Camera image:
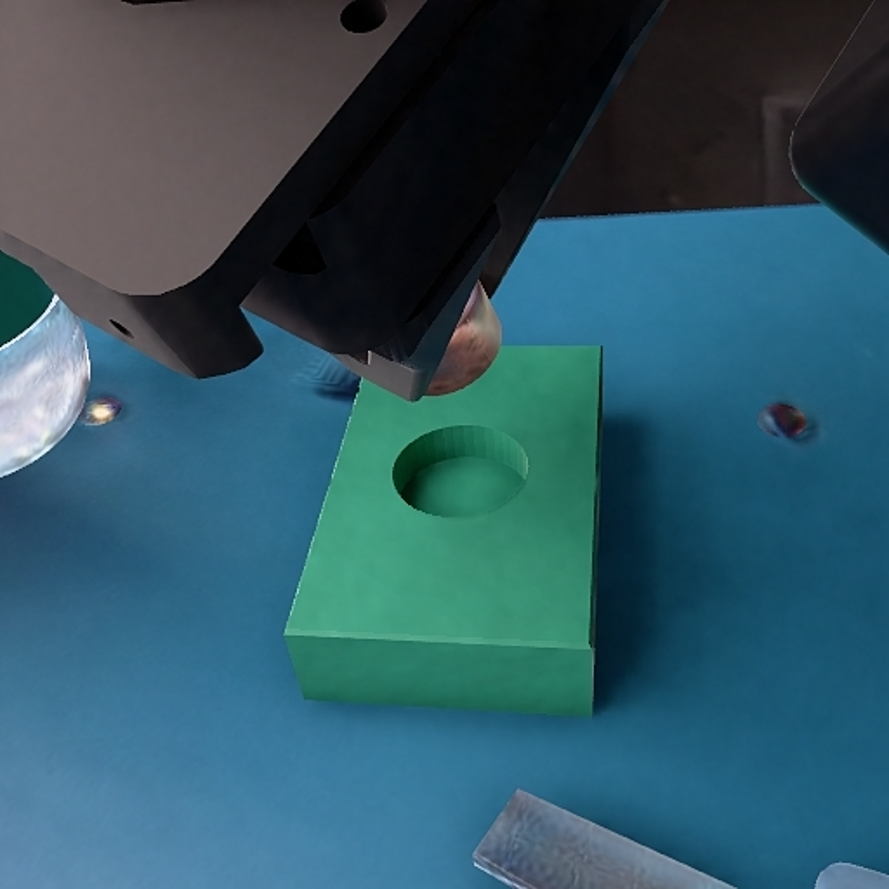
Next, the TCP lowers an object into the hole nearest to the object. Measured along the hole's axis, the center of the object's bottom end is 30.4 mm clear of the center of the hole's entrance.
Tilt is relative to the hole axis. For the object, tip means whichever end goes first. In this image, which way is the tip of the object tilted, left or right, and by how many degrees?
Right, 15 degrees
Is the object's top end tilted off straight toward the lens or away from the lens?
Toward the lens, 14 degrees.
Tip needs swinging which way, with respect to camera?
Toward the camera.
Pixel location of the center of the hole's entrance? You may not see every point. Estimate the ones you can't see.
[460, 468]
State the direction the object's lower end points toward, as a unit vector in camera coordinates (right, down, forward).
[0.32, 0.51, 0.80]
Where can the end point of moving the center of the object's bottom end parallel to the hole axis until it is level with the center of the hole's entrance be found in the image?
[459, 467]
